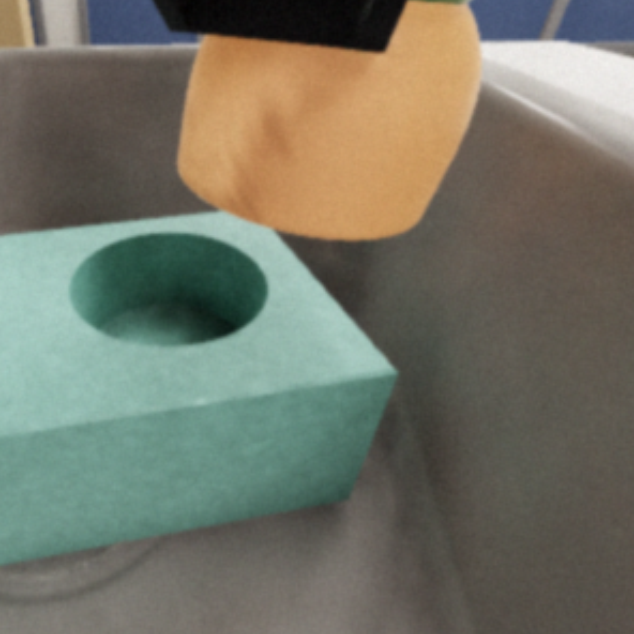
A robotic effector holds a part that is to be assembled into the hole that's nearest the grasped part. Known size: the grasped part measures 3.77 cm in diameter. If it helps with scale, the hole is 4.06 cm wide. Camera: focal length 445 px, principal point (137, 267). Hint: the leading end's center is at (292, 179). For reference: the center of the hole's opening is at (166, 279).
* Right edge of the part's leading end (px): (414, 198)
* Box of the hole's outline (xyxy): [69, 232, 267, 346]
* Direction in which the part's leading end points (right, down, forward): [-0.08, 0.80, 0.59]
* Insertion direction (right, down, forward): [0.04, 0.84, 0.55]
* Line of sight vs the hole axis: 55°
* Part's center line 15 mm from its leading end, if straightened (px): (307, 79)
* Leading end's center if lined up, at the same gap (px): (165, 165)

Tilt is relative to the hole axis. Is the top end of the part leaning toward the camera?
Yes

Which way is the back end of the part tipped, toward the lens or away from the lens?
Toward the lens

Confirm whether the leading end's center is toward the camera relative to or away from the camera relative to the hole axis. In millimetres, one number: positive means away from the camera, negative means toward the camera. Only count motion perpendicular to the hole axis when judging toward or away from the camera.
-4.7

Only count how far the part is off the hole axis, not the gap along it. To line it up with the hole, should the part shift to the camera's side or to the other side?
the other side

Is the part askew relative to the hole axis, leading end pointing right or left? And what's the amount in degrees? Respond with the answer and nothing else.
Left, 8°

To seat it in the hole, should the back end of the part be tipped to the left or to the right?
left
